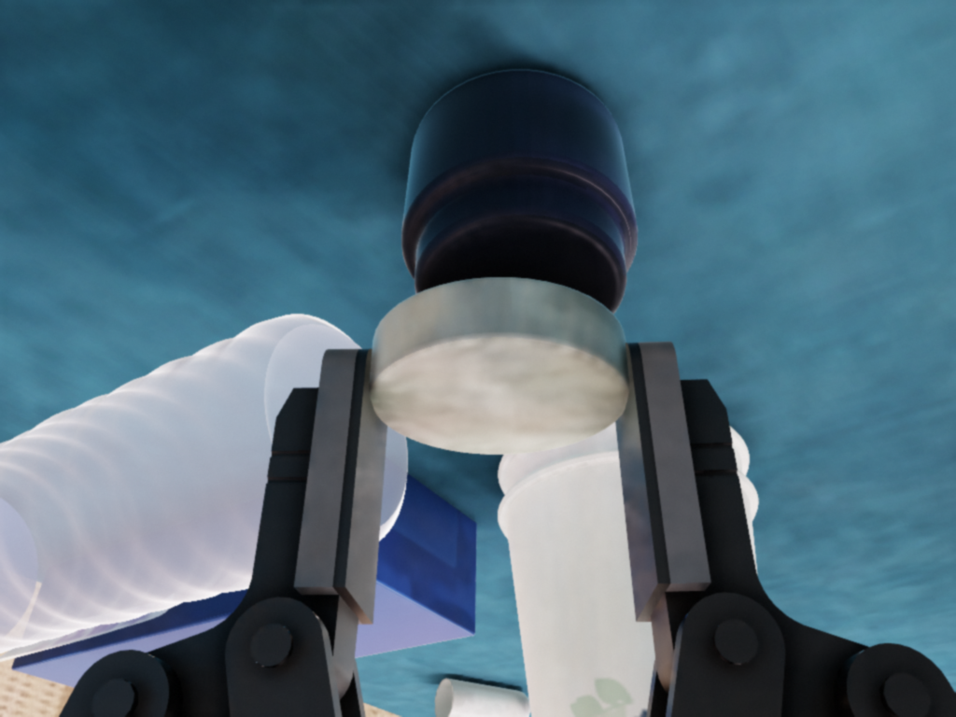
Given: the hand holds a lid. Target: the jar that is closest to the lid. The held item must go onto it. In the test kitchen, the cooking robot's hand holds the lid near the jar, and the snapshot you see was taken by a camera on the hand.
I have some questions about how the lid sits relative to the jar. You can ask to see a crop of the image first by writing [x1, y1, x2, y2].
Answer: [280, 80, 750, 550]
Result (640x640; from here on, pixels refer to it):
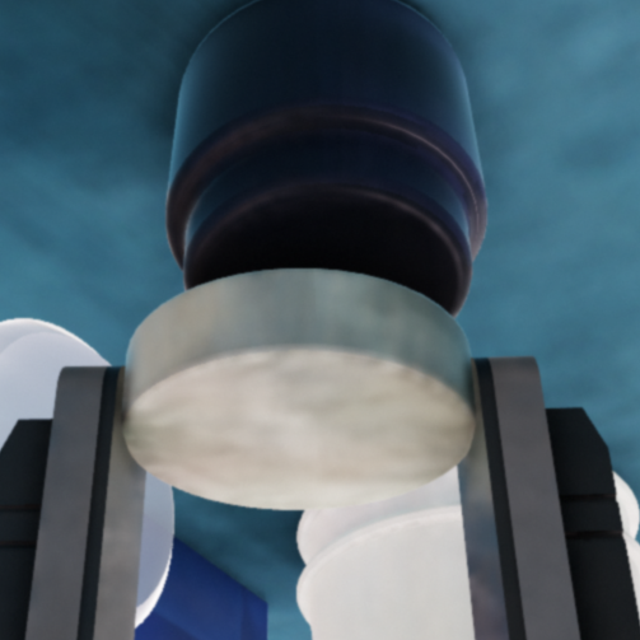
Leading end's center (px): x=298, y=364
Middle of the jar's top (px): x=327, y=292
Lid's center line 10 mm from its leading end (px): x=298, y=441
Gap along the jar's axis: 8.3 mm
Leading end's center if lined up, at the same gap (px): x=328, y=346
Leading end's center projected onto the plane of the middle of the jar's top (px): x=297, y=311

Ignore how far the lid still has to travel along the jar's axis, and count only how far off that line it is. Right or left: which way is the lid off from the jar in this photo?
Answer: It's off to the left.

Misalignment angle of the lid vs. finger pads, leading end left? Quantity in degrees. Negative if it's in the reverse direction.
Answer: -0.3

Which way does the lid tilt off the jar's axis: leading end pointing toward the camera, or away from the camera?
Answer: Toward

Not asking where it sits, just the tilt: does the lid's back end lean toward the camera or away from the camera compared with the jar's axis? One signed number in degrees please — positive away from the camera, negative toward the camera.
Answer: 8.2

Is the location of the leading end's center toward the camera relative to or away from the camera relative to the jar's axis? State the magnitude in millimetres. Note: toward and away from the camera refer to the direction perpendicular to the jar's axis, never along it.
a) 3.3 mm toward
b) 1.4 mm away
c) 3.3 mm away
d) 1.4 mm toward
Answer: c
